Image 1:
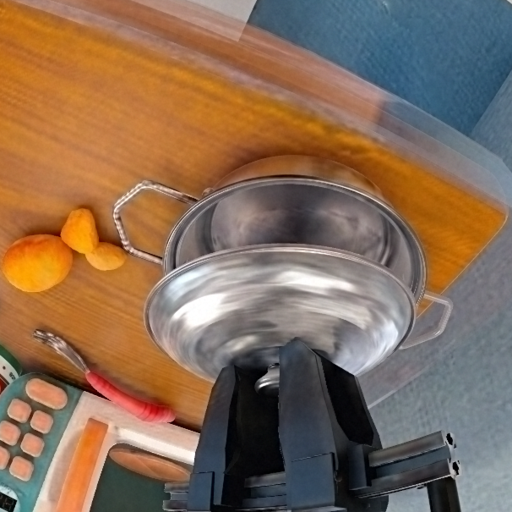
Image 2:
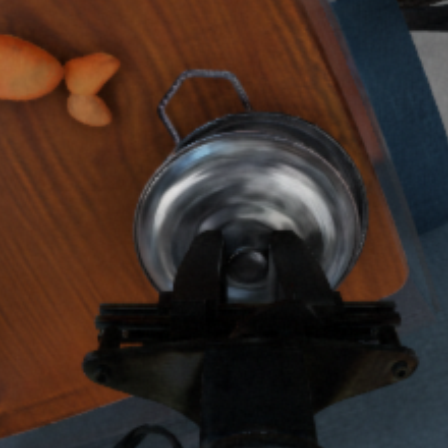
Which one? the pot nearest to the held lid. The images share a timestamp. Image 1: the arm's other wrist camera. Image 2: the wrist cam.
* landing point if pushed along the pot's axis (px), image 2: (247, 225)

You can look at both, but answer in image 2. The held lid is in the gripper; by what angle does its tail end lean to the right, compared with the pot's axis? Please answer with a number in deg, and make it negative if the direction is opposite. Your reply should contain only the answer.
-1
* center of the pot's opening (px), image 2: (259, 222)
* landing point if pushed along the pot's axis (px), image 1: (284, 300)
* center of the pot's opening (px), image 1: (293, 293)
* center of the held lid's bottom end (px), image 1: (281, 330)
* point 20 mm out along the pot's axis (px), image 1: (289, 336)
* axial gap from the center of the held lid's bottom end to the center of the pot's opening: 15 mm
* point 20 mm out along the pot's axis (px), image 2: (261, 239)
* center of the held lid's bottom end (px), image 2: (248, 237)

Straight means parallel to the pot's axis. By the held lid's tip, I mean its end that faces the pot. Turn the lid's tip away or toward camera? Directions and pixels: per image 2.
away

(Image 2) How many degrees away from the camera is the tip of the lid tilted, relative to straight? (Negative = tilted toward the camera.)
-8°

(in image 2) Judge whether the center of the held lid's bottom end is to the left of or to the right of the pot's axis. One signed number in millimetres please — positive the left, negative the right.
5

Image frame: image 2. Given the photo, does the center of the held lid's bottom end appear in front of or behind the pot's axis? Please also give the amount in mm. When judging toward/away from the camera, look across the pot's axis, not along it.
1 mm behind

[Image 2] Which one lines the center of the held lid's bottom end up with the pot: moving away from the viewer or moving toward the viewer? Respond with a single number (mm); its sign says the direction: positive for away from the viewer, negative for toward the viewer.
-1
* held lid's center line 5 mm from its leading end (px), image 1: (281, 342)
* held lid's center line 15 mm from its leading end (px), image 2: (249, 256)
